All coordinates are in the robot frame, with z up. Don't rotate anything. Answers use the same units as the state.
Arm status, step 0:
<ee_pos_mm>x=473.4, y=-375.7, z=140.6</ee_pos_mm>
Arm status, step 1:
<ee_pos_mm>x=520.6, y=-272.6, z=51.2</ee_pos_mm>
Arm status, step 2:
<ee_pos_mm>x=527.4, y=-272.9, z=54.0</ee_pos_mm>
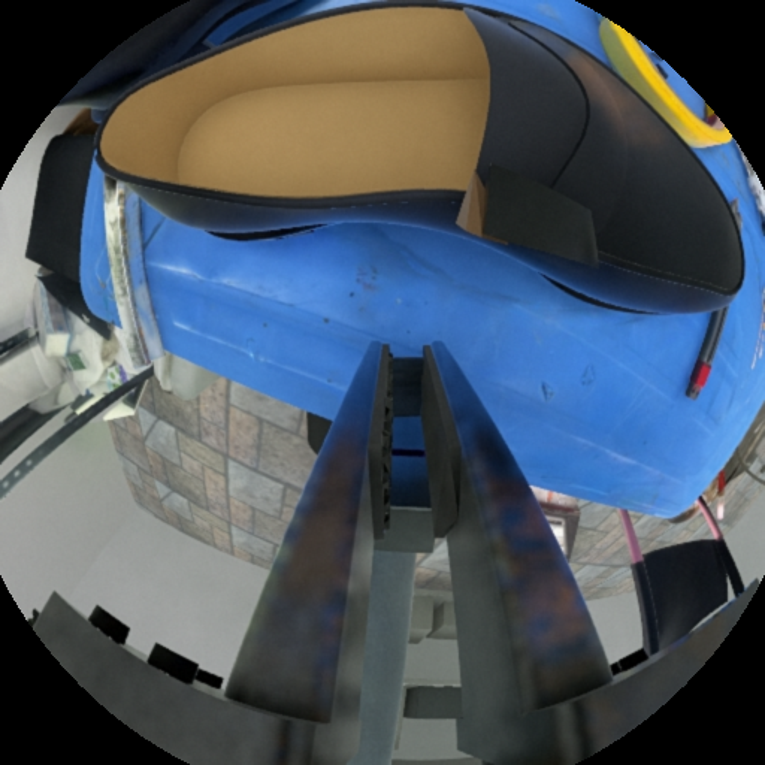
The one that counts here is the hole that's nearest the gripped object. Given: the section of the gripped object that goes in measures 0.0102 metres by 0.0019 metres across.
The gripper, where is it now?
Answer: x=527.4, y=-272.9, z=54.0
